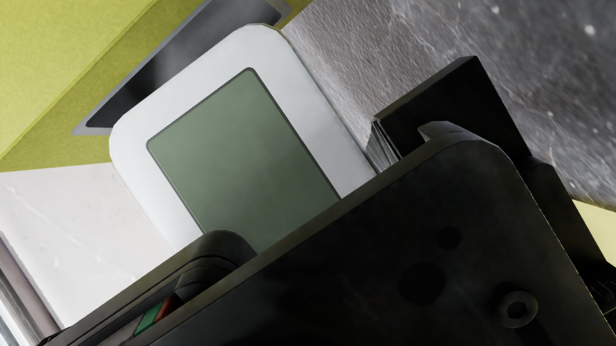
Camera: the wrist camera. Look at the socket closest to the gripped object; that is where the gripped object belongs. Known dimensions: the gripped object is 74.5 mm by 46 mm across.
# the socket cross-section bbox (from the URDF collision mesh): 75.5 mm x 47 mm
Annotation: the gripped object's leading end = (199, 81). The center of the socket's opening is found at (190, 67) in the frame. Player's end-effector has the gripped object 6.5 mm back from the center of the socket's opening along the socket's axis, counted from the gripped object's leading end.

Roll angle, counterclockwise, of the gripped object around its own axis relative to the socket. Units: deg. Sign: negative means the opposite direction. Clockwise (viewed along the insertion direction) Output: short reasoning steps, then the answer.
Across its leading end, its midline runs from (140, 126) to (262, 34)
Matched to the socket, that would run from (144, 126) to (260, 32)
So it's rolled about 7° clockwise
So: -7
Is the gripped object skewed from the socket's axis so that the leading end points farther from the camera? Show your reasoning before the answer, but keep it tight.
If it were straight, the gripped object would be seen about 68° from end-on
It's seen about 72° from end-on
Its tail end leans 72 - 68 = 4° farther from the camera, so its leading end points closer to the camera
So: no
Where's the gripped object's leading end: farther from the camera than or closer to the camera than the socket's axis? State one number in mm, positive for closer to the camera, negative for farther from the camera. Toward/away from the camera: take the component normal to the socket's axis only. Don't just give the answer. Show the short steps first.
Leading end at (199, 81), socket at (190, 67)
Gap along the axis ≈ 6.5 mm
Pushed straight in, it lands at (190, 68)
Its miss has a component of 0.9 px farther from the camera
Scale that way ≈ 1.14 px/mm
Offset = 0.9 / 1.14 = 0.8 mm
So: -0.8
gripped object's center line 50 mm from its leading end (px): (272, 190)
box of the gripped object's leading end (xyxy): [106, 17, 275, 127]
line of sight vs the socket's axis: 66 deg
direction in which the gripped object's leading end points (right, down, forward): [-0.56, -0.83, 0.01]
